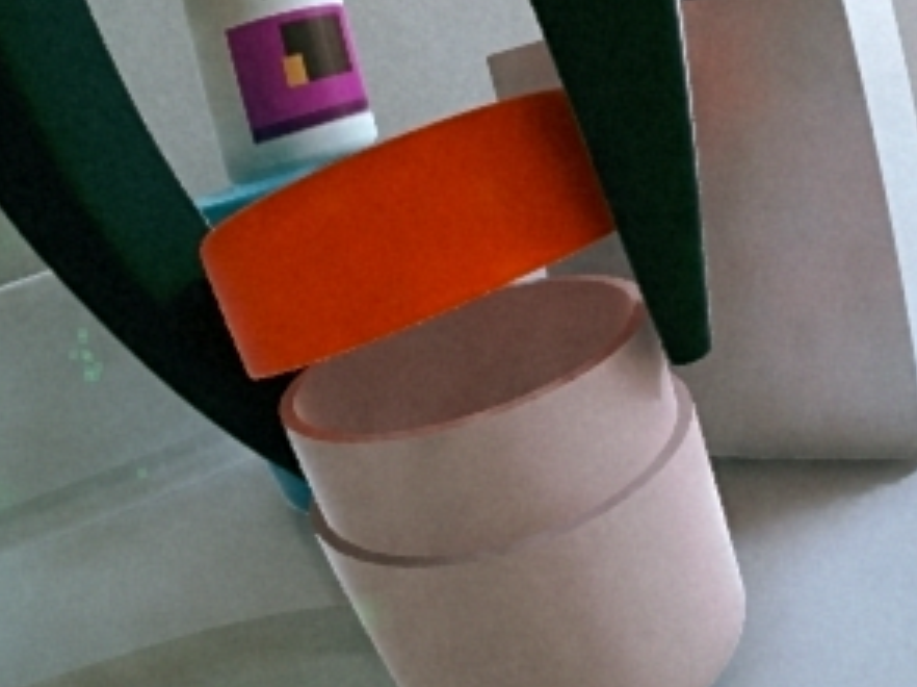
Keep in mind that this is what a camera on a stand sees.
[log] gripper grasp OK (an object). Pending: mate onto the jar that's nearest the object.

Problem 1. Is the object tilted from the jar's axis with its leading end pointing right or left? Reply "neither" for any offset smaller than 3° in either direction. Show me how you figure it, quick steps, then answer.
Leading end at (446, 294)
10 mm back along its center line: (415, 222)
If it were straight, that would be at (422, 221)
The difference has a component of 7.2 px left
At about 7.73 px/mm, that's 7.2 / 7.73 = 0.9 mm
Its upper end leans asin(0.9 / 10) = 5° that way, so its leading end points right
So: right
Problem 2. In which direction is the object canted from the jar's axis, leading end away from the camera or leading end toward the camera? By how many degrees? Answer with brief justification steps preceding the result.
If it were straight, the object would be seen about 76° from end-on
It's seen about 87° from end-on
Its upper end leans 87 - 76 = 11° away from the camera, so its leading end points toward the camera
So: 11° toward
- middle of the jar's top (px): (460, 346)
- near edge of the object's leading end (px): (446, 311)
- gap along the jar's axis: 7.0 mm
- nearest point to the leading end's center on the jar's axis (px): (443, 296)
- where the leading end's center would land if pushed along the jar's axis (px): (462, 343)
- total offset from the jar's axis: 1.0 mm
